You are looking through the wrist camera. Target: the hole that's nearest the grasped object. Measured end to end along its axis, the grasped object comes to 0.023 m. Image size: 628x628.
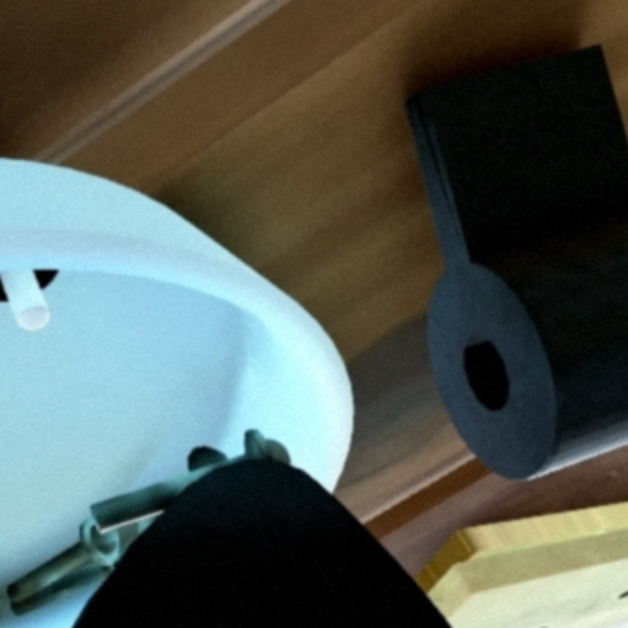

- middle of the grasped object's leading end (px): (288, 455)
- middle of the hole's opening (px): (485, 373)
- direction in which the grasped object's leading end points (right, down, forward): [0.92, -0.31, 0.24]
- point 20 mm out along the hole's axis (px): (334, 423)
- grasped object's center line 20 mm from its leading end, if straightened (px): (118, 512)
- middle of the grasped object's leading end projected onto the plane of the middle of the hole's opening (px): (491, 386)

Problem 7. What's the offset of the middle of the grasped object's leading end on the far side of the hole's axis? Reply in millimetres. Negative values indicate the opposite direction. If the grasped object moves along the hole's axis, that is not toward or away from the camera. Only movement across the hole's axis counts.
-0.4
